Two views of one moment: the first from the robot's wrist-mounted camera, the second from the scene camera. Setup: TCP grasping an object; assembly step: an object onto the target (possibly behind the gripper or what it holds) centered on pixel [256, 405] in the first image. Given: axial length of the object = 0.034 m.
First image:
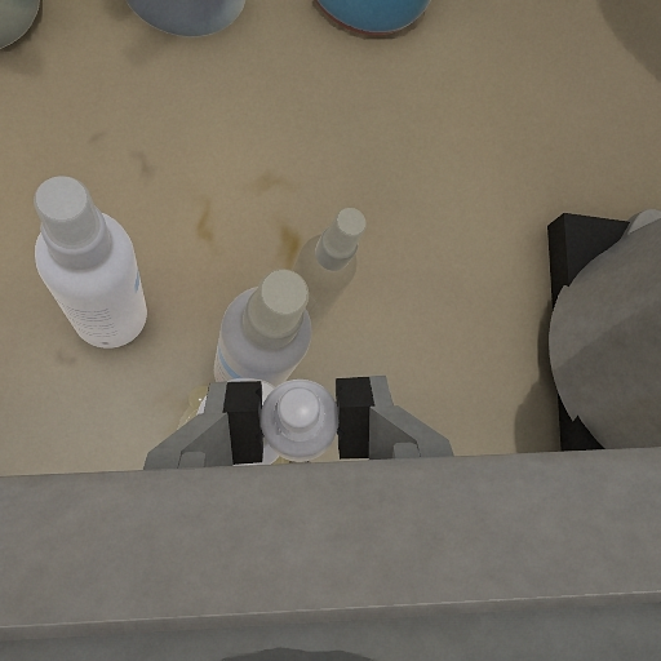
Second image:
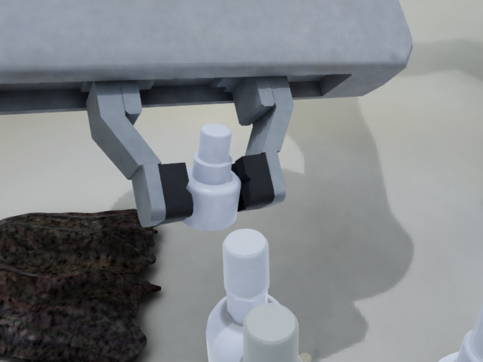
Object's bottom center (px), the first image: (300, 424)
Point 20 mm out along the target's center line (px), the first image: (263, 395)
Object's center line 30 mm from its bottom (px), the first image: (299, 409)
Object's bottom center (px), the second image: (206, 213)
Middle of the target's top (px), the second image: (245, 241)
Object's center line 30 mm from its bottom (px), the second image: (215, 139)
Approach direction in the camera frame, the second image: [0.03, 0.83, 0.55]
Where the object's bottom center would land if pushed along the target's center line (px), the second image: (209, 239)
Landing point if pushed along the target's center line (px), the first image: (293, 429)
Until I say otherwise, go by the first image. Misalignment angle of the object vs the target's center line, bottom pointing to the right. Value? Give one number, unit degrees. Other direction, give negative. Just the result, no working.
9.9
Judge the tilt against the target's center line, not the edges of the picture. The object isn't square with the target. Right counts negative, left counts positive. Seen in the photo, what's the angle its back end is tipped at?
9.9°
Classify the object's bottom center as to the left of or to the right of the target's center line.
Right
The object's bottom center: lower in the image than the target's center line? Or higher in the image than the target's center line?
Lower
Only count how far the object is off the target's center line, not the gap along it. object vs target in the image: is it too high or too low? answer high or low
low
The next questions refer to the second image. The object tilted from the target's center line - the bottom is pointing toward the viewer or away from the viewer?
Toward
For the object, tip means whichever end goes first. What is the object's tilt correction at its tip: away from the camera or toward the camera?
The tip needs 2.9° away from the camera.
